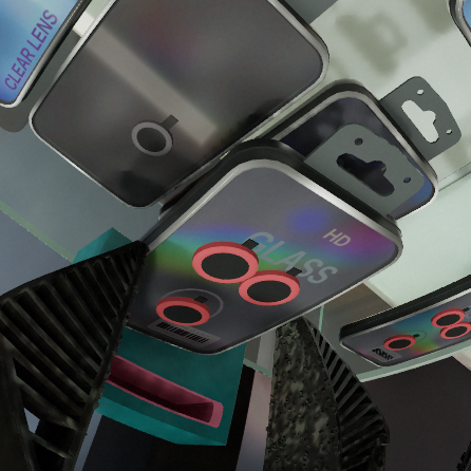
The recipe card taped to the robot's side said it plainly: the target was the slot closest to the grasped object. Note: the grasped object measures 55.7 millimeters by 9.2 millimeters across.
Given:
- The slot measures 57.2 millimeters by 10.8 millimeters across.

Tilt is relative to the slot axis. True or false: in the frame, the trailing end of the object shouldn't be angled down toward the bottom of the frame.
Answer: False

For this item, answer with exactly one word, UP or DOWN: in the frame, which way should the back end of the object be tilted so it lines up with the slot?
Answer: DOWN

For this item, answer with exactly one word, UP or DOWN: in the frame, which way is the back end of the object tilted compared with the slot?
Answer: UP

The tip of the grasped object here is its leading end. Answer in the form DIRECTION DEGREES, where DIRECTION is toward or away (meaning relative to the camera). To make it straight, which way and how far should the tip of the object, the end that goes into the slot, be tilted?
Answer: toward 3

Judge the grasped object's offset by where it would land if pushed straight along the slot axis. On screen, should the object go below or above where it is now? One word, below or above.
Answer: below

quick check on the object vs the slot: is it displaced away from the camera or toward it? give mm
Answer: toward the camera, 11.6 mm

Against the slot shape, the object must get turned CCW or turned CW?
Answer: CW

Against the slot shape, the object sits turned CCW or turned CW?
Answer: CCW

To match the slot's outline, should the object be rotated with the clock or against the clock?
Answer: with
